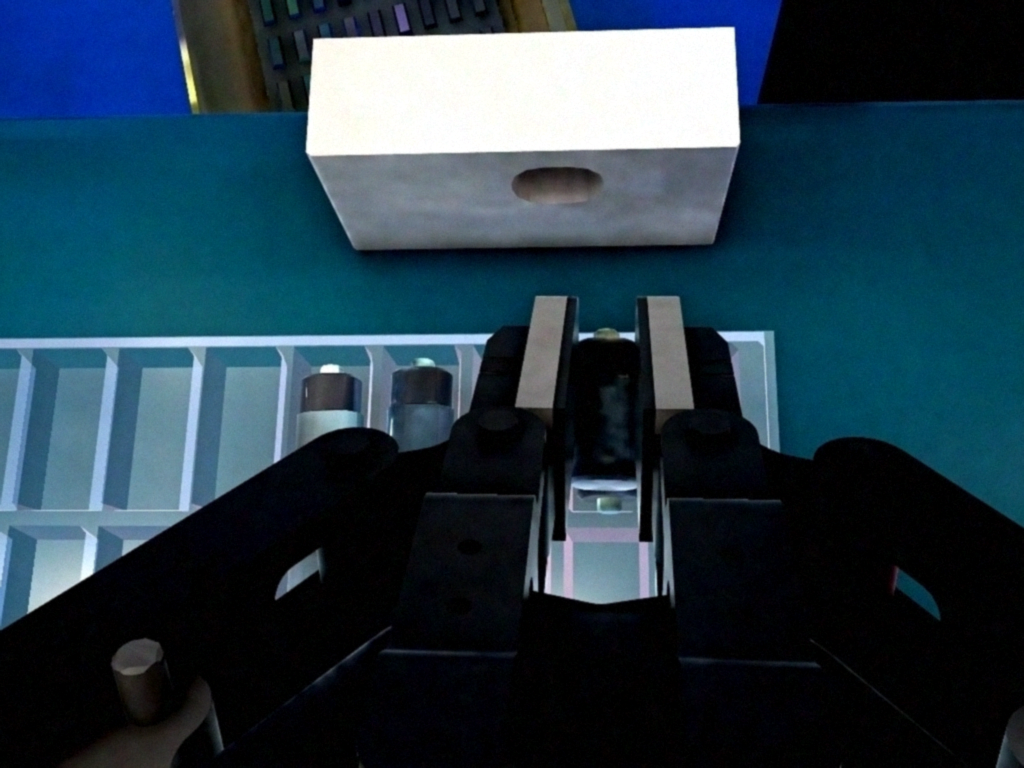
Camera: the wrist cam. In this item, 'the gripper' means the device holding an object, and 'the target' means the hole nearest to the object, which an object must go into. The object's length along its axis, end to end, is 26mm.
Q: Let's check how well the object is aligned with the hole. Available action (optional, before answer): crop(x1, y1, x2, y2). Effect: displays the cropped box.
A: crop(350, 140, 800, 590)
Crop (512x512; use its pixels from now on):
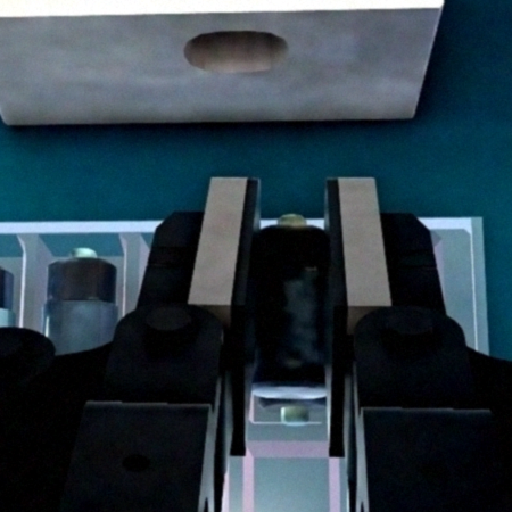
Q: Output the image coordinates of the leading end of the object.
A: [291, 217]
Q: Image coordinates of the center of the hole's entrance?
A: [236, 52]
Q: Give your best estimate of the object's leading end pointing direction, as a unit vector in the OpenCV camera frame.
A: [0.03, -0.96, 0.28]
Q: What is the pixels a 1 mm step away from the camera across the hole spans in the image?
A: 2.9
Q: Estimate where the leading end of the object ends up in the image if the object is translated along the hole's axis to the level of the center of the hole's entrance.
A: [289, 62]
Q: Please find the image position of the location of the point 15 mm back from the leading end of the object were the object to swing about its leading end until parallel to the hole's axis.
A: [293, 315]
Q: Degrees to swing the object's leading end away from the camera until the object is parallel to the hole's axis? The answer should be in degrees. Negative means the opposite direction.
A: 0
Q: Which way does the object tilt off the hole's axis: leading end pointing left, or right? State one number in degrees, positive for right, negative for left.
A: 1
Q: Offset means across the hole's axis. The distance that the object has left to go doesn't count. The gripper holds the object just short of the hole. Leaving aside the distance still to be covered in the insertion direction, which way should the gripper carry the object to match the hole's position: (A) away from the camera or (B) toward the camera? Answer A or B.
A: B
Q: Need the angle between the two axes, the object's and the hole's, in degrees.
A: 1
